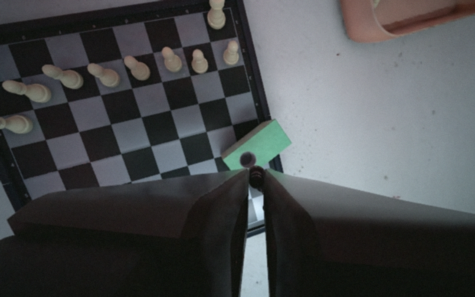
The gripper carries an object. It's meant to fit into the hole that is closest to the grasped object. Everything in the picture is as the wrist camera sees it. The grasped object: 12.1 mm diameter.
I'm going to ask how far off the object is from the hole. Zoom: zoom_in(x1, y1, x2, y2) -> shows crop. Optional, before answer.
zoom_in(200, 110, 300, 210)
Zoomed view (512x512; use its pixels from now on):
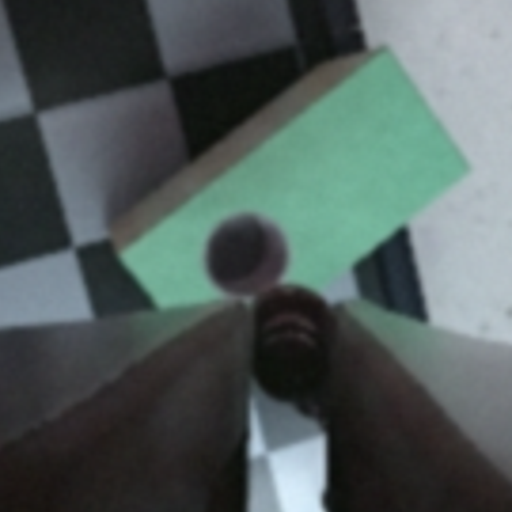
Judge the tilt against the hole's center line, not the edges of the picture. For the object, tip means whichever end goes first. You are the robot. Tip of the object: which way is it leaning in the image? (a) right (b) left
a
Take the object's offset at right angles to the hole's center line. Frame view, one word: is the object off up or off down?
down
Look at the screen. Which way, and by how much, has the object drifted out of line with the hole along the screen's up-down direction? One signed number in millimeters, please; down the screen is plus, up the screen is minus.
+5 mm
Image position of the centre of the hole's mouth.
(247, 256)
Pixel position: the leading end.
(289, 330)
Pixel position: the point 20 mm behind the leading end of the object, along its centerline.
(289, 369)
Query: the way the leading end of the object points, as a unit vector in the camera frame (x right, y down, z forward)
[0.12, -0.04, 0.99]
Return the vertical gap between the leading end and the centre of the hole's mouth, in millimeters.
27 mm
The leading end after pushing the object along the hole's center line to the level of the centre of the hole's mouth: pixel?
(245, 289)
